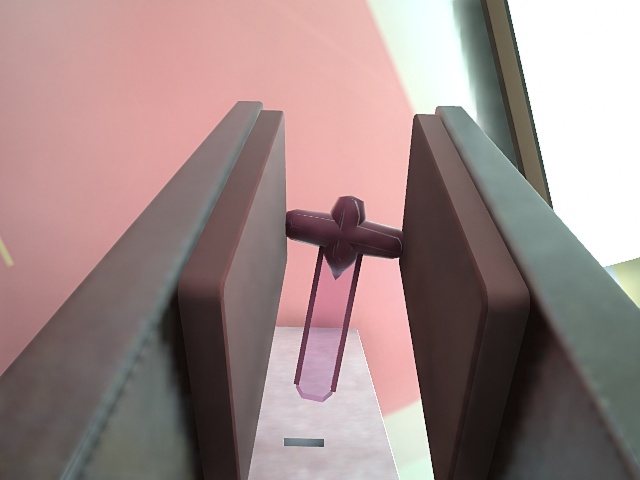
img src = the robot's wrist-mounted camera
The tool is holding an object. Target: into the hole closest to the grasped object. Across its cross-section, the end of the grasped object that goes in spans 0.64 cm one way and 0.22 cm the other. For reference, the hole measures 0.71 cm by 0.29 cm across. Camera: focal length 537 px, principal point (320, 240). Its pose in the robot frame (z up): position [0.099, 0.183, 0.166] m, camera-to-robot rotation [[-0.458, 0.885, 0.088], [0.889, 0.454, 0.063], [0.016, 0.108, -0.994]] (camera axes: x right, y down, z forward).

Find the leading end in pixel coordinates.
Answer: (312, 397)
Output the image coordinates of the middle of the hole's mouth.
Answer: (303, 442)
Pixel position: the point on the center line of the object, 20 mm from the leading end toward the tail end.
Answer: (337, 270)
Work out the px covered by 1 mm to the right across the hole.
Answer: 5.8
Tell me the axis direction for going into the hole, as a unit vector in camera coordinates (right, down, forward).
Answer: [-0.03, 0.99, 0.11]
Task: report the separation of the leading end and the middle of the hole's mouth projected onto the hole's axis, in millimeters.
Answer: 12
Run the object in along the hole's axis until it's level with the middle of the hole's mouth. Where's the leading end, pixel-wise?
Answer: (310, 473)
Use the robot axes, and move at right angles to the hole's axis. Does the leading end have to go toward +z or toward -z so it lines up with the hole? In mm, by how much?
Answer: 10 mm -z
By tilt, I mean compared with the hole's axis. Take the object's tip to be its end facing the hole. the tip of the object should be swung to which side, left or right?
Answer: right
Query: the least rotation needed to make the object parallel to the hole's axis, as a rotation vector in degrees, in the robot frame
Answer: [1, -2, 9]
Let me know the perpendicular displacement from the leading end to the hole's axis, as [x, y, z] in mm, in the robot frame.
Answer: [0.5, -1.1, -10.1]
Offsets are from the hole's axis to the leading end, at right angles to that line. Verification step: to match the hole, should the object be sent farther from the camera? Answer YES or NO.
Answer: YES
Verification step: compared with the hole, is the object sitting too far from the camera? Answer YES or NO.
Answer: NO
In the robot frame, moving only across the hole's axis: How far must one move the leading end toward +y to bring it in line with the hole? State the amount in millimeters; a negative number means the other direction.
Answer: -1
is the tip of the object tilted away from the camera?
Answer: yes
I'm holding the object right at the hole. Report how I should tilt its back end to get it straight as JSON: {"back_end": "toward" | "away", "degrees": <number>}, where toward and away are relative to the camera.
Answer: {"back_end": "away", "degrees": 1.9}
